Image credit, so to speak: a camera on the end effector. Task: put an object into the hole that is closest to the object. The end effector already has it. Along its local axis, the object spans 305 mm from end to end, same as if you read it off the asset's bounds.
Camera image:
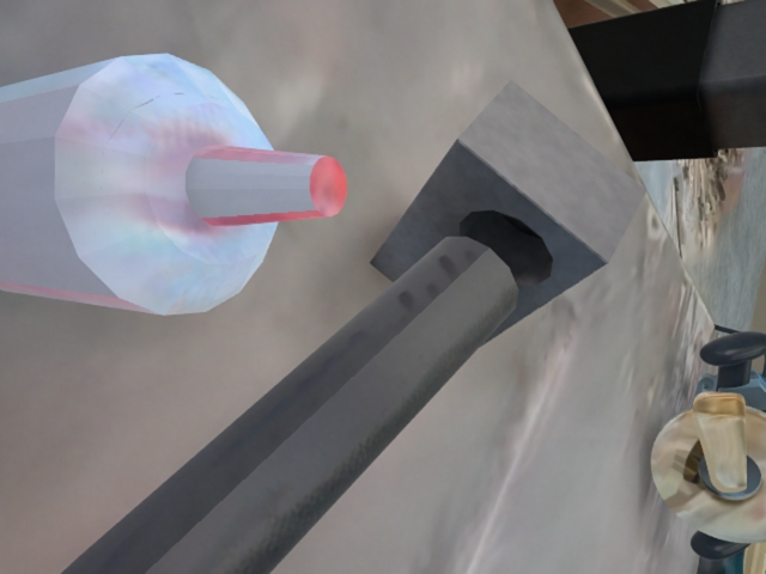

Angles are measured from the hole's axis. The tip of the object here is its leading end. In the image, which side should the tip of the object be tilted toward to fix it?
Left

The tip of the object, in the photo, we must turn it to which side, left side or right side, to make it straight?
left

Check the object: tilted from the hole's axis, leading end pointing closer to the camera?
No

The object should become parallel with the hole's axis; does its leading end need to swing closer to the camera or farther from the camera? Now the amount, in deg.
Closer, 3.2 degrees

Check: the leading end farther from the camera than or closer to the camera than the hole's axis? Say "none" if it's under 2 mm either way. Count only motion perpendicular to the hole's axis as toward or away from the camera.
Farther

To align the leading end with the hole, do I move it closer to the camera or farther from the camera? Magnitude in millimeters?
Closer, 2.9 mm
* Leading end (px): x=475, y=276
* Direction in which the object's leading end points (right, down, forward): [0.63, -0.55, 0.55]
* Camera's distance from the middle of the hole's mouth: 23.1 cm
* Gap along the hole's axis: 16.9 mm
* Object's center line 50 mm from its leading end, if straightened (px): x=407, y=371
